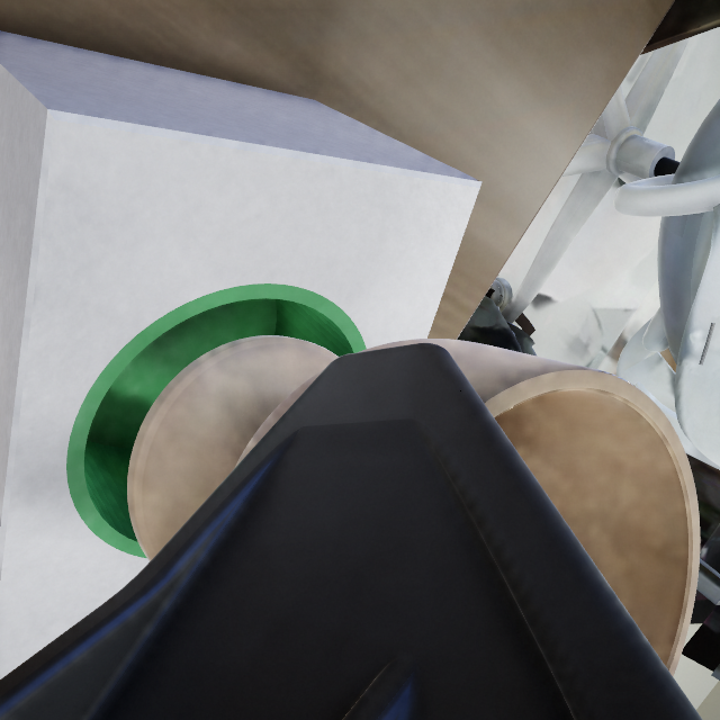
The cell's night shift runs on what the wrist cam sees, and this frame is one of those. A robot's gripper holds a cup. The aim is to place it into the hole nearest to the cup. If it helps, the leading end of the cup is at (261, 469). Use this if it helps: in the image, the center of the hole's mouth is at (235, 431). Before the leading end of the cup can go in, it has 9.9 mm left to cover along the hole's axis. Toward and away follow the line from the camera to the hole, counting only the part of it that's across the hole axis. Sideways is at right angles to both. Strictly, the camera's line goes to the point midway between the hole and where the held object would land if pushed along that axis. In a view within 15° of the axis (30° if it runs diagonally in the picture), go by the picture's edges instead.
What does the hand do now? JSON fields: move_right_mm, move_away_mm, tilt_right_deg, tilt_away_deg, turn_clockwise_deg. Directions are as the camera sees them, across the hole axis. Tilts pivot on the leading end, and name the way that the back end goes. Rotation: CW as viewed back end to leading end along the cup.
{"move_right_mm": 0.4, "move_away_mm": 0.0, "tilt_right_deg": -12, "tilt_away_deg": 19, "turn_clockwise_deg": 0}
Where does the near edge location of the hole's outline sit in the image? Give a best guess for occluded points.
(158, 335)
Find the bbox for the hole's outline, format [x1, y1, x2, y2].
[84, 298, 358, 548]
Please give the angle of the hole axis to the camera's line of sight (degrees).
44
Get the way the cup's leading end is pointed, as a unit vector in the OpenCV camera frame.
[-0.56, -0.12, 0.82]
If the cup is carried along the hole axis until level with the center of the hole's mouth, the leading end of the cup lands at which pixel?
(233, 433)
